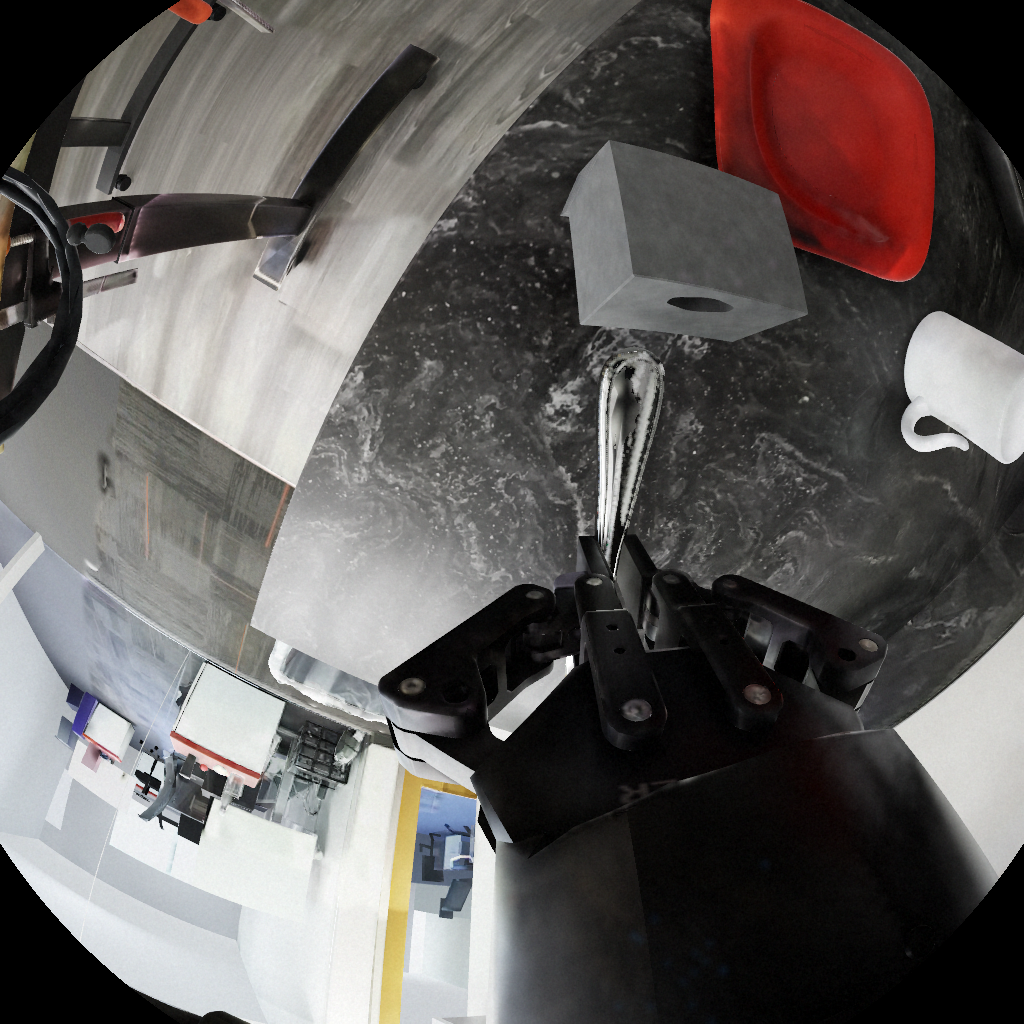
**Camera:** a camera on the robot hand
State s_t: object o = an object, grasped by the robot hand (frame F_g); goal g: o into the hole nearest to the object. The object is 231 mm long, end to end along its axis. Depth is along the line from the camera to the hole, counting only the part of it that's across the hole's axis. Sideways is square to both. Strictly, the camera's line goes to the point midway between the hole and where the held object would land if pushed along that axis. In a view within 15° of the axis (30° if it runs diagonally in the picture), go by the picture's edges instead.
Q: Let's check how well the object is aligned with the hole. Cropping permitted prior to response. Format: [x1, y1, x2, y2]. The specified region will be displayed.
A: [390, 210, 780, 600]
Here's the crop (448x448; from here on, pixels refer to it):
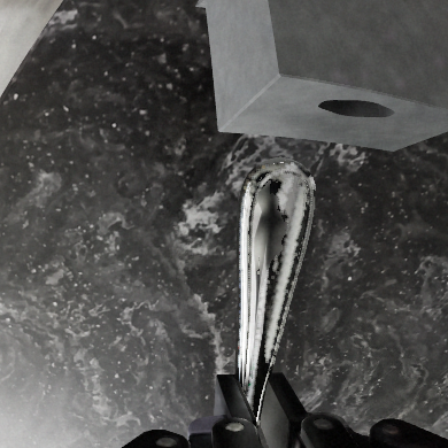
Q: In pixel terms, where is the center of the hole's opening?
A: (357,108)
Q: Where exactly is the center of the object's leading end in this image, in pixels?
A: (282,158)
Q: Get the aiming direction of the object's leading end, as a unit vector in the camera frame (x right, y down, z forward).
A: [-0.03, -0.78, -0.63]
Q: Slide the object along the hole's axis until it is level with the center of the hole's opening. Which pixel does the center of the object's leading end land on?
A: (277,107)
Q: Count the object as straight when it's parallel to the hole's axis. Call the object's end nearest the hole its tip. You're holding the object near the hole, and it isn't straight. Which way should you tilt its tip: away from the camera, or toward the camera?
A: away
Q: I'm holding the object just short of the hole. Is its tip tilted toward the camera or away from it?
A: Toward the camera.
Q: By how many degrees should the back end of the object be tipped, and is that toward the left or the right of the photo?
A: 12.7°, toward the right.
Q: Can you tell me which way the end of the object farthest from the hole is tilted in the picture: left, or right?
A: Left
